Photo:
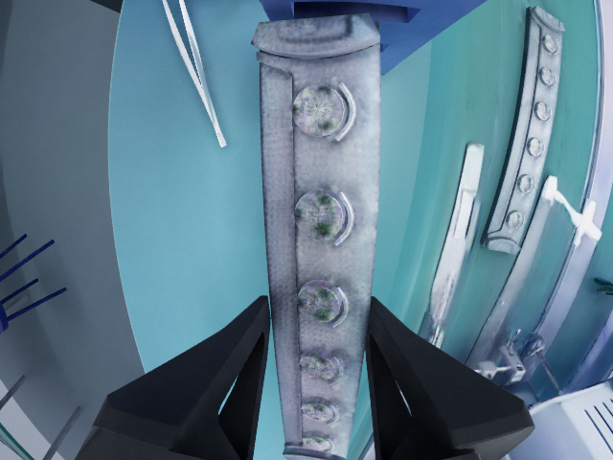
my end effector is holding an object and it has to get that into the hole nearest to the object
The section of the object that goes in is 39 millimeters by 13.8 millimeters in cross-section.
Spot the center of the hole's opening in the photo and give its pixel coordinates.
[354, 10]
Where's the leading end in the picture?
[316, 22]
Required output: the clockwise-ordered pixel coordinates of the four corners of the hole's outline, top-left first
[290, 2], [421, 8], [408, 23], [294, 18]
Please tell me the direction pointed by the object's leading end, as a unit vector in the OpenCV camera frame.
[-0.01, -0.95, -0.32]
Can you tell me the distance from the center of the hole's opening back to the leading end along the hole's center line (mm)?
4.9 mm
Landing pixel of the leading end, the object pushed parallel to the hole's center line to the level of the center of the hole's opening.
[316, 9]
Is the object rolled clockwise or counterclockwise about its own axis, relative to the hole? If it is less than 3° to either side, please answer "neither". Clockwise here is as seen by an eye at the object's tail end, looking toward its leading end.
counterclockwise
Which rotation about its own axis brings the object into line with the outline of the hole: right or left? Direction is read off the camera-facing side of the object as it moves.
right
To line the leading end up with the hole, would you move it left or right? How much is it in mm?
right, 12.2 mm
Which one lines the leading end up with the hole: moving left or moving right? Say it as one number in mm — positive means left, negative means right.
-12.2
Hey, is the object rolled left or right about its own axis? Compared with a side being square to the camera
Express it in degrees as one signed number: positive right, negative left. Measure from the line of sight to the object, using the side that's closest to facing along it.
-11
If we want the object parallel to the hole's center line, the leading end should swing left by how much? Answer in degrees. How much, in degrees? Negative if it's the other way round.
0
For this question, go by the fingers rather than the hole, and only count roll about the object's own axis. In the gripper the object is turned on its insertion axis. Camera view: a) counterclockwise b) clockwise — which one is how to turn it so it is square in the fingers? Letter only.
b
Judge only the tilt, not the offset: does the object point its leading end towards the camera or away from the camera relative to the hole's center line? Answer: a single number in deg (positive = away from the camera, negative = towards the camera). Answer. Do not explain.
1
